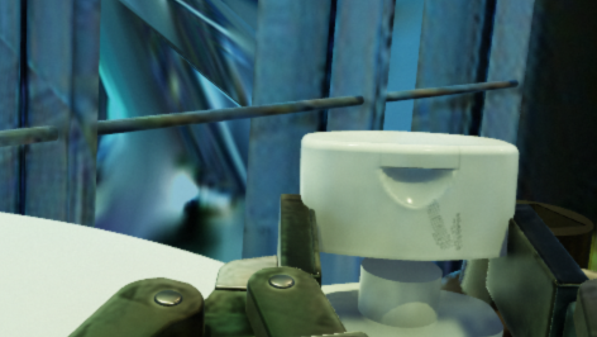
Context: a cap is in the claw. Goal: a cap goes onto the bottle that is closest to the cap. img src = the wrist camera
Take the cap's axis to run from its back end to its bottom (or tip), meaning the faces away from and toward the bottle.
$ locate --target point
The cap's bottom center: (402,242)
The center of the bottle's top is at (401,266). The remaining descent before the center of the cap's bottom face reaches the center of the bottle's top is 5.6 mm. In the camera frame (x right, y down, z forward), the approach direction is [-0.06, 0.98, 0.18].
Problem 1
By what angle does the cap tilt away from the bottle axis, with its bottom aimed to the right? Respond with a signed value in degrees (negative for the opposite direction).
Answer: 2
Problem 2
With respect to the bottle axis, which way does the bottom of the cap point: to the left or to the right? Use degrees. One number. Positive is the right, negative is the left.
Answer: 2
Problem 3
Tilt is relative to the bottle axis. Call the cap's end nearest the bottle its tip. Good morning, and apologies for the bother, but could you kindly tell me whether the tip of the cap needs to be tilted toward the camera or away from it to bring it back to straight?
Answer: Away
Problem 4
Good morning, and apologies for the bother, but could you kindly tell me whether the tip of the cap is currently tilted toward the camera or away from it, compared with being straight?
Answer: Toward
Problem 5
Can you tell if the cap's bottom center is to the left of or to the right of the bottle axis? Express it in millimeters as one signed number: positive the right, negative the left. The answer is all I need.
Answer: -0.2
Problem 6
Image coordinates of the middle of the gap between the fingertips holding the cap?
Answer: (399,237)
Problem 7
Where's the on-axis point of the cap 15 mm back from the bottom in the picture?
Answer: (406,175)
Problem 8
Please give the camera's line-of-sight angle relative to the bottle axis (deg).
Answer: 70
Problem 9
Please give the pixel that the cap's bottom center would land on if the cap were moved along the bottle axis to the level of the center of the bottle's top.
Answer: (400,266)
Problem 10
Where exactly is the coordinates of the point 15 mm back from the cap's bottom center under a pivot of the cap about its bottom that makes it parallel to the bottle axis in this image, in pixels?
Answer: (408,177)
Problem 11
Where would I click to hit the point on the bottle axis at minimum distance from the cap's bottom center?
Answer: (403,242)
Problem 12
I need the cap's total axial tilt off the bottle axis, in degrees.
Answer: 5
